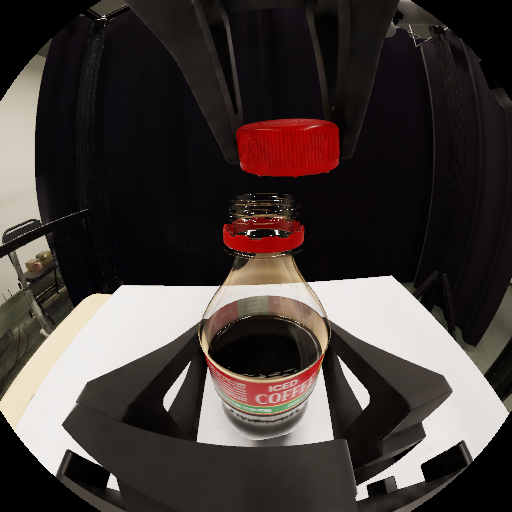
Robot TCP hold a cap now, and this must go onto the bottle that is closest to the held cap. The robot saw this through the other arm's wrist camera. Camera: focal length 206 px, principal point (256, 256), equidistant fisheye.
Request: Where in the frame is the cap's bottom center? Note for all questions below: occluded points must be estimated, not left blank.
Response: (289, 161)

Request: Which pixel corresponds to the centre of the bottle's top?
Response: (262, 196)

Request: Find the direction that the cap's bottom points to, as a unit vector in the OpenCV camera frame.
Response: [0.13, 0.74, 0.66]

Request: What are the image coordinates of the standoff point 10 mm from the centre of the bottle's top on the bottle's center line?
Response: (262, 168)

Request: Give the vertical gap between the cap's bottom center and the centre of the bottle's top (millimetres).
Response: 11.8 mm

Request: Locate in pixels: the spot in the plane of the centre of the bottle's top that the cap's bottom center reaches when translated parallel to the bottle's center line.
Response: (289, 199)

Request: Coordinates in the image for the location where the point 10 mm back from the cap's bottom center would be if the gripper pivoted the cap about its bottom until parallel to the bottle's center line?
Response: (288, 130)

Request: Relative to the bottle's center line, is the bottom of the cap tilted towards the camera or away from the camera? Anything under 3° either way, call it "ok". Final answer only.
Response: Away

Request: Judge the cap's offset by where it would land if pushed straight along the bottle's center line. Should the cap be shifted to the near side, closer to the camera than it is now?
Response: No

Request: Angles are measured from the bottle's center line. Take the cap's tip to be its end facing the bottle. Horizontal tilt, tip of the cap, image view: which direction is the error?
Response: Right

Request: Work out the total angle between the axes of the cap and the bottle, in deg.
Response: 19°
